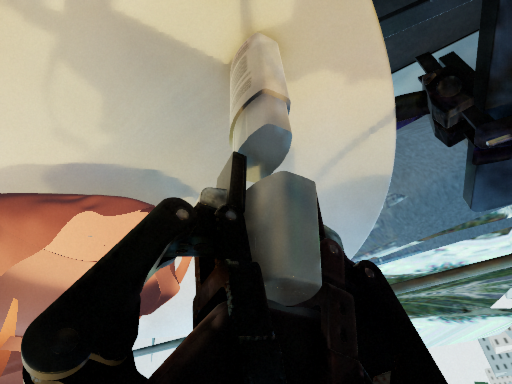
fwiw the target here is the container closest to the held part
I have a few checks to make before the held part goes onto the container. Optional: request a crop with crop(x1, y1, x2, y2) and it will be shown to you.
crop(120, 90, 360, 330)
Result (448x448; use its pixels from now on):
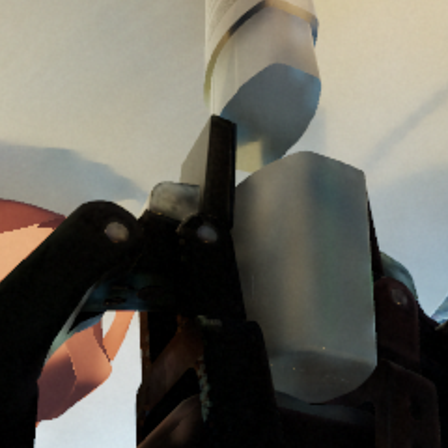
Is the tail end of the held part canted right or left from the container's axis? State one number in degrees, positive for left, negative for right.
+6
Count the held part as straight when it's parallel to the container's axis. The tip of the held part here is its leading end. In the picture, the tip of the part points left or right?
right
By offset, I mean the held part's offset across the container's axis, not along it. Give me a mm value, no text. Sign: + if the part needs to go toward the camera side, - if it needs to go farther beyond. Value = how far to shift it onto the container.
3.0
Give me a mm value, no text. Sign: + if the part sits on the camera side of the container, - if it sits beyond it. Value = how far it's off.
-3.0
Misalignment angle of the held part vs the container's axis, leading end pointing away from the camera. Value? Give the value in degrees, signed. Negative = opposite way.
-7
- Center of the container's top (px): (262, 123)
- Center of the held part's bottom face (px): (285, 207)
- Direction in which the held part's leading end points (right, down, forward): [0.05, -0.83, 0.56]
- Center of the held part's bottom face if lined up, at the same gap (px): (267, 200)
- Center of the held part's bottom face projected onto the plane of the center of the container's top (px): (277, 130)
